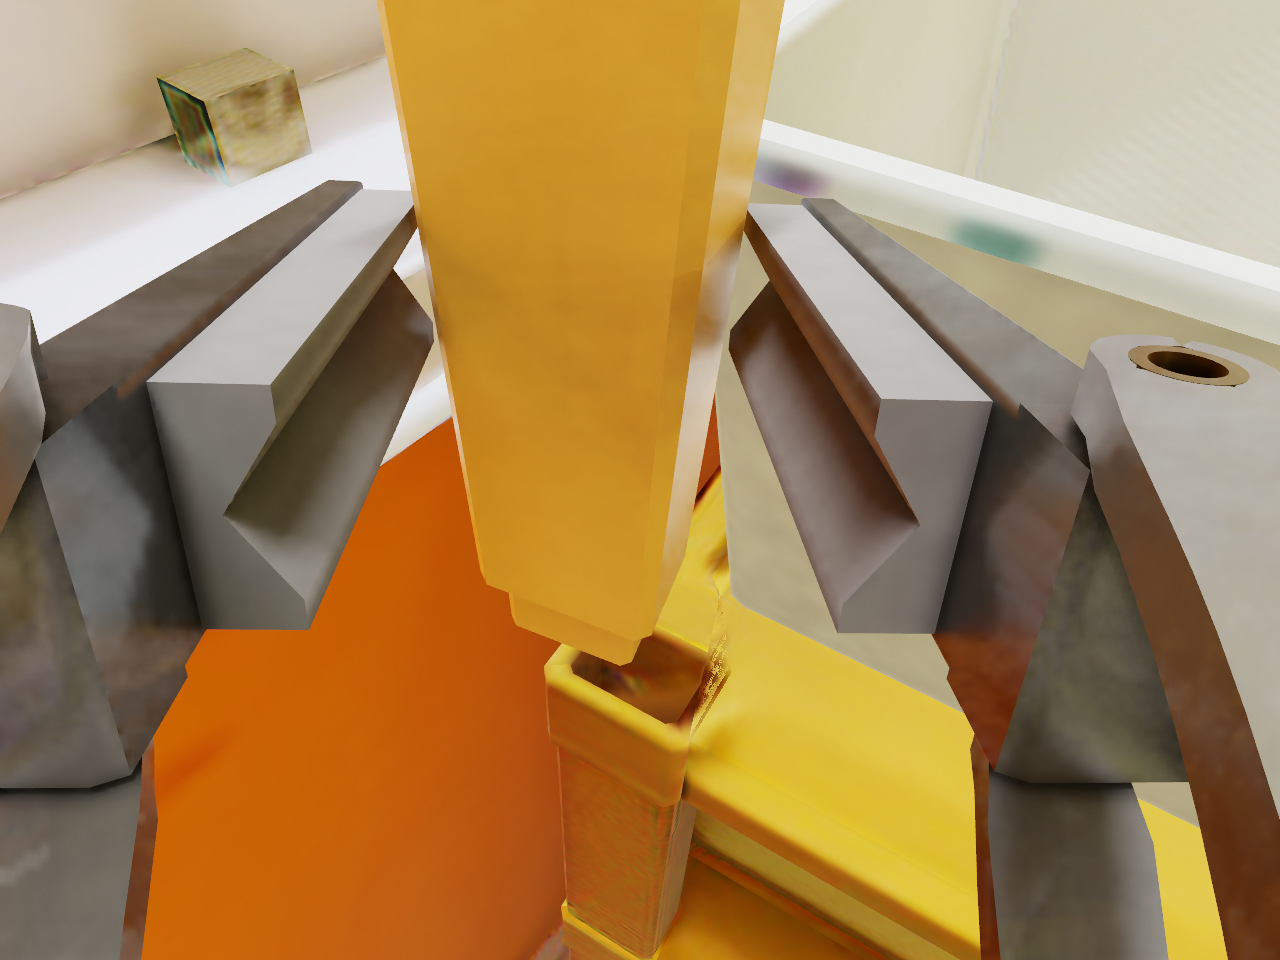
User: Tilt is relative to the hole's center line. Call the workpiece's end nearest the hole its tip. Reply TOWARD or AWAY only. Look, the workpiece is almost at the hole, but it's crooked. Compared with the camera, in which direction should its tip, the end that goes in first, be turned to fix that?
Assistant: TOWARD
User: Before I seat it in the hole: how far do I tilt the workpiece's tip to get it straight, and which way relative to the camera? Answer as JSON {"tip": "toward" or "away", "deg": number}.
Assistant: {"tip": "toward", "deg": 8}
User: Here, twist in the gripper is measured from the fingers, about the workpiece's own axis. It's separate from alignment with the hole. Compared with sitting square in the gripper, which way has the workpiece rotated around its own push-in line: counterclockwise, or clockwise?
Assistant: It has rotated clockwise, by 23 degrees.
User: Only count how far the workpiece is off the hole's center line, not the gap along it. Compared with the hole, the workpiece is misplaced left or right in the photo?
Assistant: Left
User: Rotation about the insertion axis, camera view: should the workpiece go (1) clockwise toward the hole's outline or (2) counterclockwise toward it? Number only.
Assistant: 1
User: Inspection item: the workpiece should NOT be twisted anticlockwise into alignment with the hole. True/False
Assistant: True
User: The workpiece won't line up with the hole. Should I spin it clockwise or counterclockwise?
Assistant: Spin it 9° clockwise.
